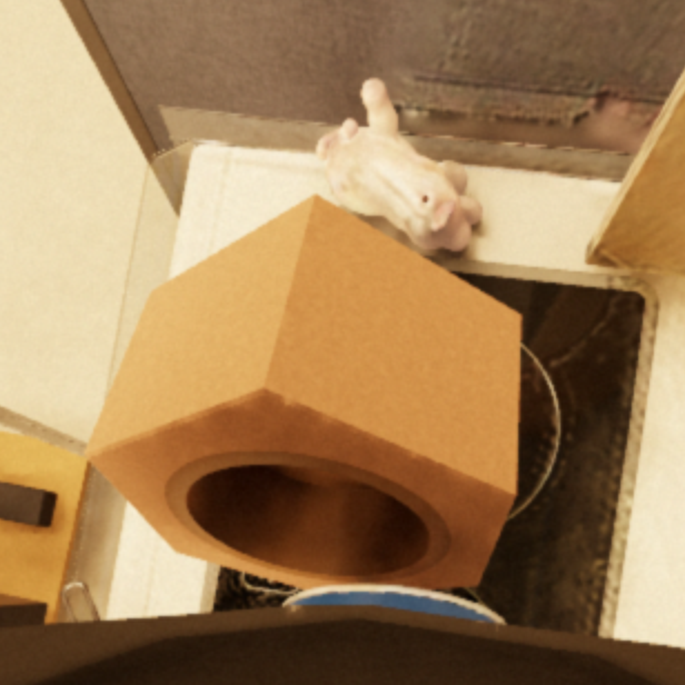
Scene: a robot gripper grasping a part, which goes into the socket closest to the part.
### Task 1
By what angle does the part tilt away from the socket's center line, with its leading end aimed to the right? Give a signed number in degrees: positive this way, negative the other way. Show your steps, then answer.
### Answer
Leading end at (392, 624)
10 mm back along its center line: (389, 658)
If it were straight, that would be at (388, 658)
The difference has a component of 0.8 px to the right
At about 3.49 px/mm, that's 0.8 / 3.49 = 0.2 mm
Its rear end leans asin(0.2 / 10) = 1° that way, so its leading end points to the left
Final answer: -1
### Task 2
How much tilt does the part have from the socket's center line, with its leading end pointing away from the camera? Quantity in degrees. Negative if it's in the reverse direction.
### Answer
1
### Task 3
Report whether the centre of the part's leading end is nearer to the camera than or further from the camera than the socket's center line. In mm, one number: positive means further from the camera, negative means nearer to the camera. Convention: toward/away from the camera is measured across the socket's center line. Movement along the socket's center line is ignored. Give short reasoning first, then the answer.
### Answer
Leading end at (392, 624), socket at (309, 531)
Gap along the axis ≈ 21.3 mm
Pushed straight in, it lands at (400, 557)
Its miss has a component of 12.1 px further from the camera
Scale that way ≈ 1.31 px/mm
Offset = 12.1 / 1.31 = 9.2 mm
Final answer: 9.2
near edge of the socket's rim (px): (306, 468)
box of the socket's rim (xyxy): [186, 465, 430, 576]
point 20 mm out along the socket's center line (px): (296, 595)
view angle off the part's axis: 73°
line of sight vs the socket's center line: 66°
